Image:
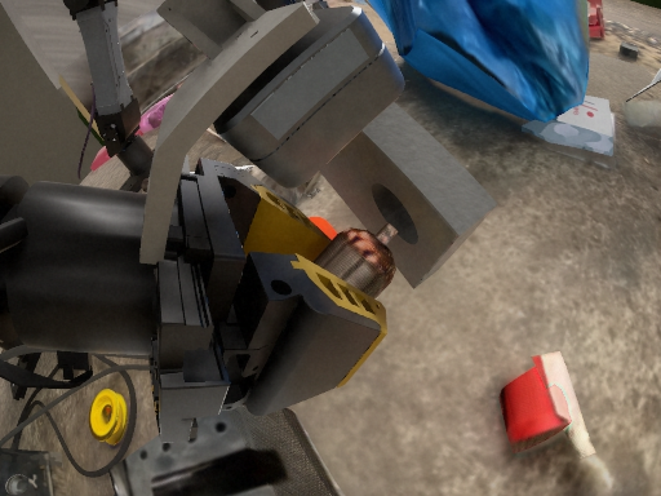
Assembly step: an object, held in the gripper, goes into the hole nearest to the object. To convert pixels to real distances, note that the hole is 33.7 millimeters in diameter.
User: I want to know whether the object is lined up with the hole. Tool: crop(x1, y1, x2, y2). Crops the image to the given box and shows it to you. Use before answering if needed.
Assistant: crop(290, 150, 460, 320)
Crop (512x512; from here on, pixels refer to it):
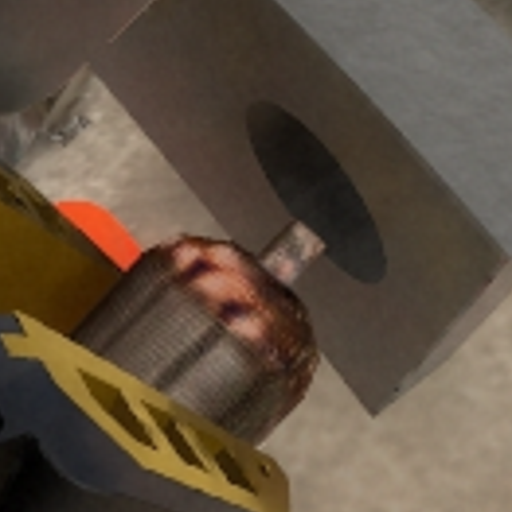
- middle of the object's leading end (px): (310, 230)
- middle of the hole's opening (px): (313, 193)
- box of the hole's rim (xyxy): [245, 99, 385, 284]
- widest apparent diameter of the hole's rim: 223 px
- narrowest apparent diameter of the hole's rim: 69 px
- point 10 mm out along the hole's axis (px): (260, 230)
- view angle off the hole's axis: 72 degrees
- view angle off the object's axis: 90 degrees
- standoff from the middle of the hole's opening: 2 mm
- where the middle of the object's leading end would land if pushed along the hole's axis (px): (321, 222)
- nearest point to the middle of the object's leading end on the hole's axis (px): (301, 201)
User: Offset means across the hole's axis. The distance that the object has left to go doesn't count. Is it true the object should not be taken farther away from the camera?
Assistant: Yes
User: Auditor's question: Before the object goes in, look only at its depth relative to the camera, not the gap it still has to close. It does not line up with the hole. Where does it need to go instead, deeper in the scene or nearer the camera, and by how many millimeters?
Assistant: Nearer the camera, 5 mm
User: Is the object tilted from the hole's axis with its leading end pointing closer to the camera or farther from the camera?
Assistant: closer
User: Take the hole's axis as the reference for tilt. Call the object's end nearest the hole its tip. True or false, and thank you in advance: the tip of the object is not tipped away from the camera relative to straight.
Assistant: True
